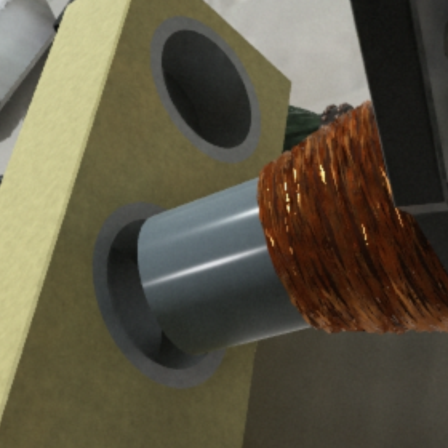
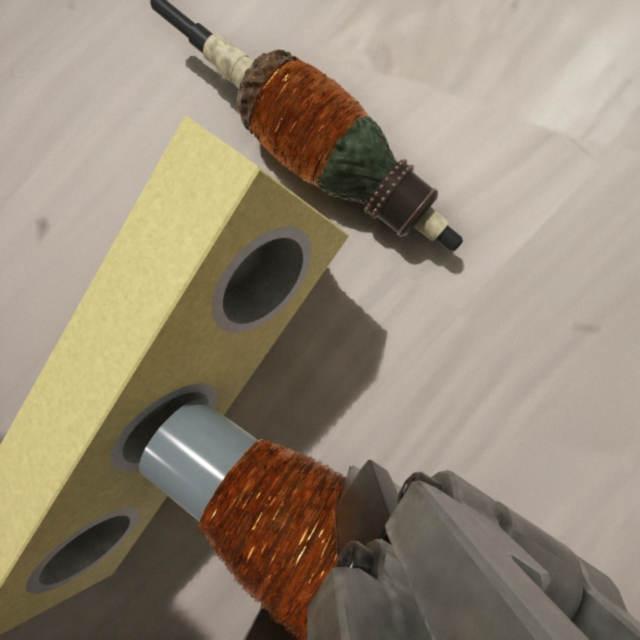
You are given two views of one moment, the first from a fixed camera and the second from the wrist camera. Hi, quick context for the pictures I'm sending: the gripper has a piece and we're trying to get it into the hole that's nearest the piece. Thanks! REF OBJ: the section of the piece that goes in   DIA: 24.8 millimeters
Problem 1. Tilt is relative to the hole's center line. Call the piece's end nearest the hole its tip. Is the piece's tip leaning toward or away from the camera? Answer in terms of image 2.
It's leaning toward the camera.
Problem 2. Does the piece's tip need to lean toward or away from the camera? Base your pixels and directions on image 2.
It needs to lean away from the camera.
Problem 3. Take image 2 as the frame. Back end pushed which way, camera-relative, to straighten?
Toward the camera.
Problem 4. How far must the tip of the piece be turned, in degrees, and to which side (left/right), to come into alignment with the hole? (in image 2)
12 degrees, right
